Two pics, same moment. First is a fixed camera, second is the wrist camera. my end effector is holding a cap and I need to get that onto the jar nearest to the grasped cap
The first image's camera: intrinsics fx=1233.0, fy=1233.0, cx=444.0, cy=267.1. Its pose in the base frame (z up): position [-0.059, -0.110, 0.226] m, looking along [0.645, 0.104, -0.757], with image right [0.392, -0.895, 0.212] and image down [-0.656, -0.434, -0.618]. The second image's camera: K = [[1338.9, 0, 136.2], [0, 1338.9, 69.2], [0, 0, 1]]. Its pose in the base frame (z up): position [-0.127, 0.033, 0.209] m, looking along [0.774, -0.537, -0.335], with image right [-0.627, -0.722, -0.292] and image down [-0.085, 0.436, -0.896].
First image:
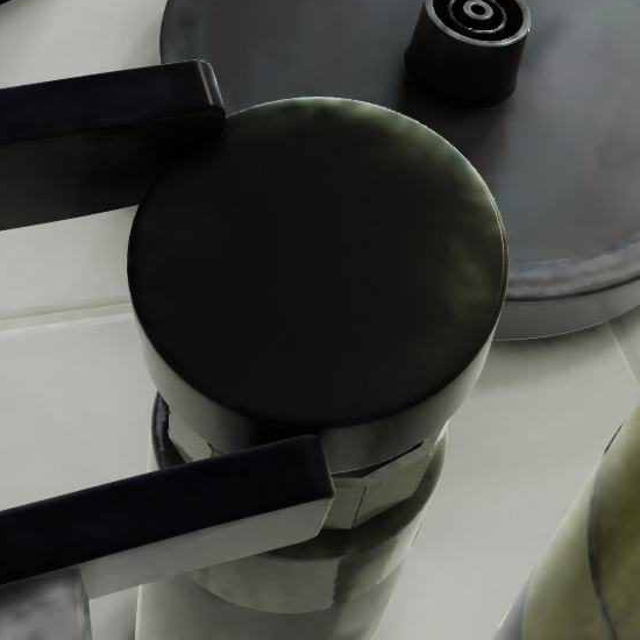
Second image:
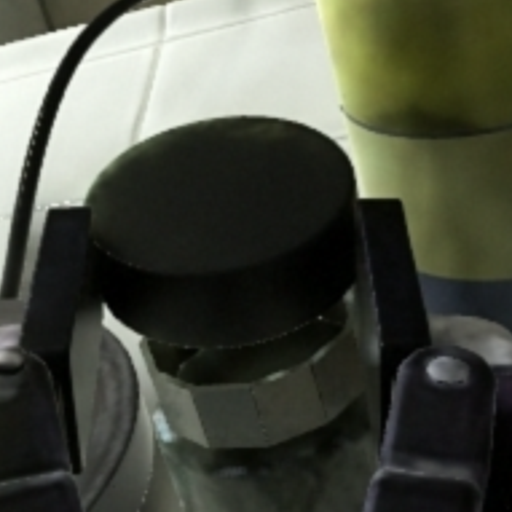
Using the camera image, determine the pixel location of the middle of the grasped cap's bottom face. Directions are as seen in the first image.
[318, 307]

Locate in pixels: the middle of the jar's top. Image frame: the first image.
[317, 362]

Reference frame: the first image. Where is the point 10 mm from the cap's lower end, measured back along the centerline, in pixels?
[320, 265]

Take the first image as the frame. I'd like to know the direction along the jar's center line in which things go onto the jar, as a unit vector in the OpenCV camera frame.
[-0.21, 0.62, 0.76]

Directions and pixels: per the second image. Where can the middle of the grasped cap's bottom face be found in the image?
[230, 259]

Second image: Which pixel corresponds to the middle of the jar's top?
[250, 320]

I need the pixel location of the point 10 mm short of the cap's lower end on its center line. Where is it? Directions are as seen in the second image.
[219, 210]

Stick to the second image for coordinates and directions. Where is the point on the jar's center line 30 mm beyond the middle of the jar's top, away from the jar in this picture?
[200, 164]

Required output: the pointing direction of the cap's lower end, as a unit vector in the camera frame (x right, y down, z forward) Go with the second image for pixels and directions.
[0.21, 0.85, 0.47]

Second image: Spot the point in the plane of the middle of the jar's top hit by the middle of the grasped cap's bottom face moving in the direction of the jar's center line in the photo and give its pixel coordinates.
[251, 326]

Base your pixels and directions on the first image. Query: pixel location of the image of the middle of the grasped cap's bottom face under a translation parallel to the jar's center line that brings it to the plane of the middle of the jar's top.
[304, 366]

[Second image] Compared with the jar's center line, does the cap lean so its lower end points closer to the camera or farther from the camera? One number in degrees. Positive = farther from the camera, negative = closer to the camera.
+9

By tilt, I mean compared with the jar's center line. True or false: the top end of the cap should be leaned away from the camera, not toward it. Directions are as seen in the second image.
True

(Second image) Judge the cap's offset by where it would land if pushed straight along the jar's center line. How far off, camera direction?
1.9 mm too close to the camera.

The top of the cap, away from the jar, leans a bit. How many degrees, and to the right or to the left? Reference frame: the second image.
4° to the right

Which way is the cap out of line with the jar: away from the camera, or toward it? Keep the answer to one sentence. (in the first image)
It is out of line toward the camera.

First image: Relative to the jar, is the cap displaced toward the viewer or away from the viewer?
Toward the viewer

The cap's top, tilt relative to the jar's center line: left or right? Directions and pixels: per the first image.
left

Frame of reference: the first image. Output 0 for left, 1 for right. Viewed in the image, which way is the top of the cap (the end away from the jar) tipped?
0
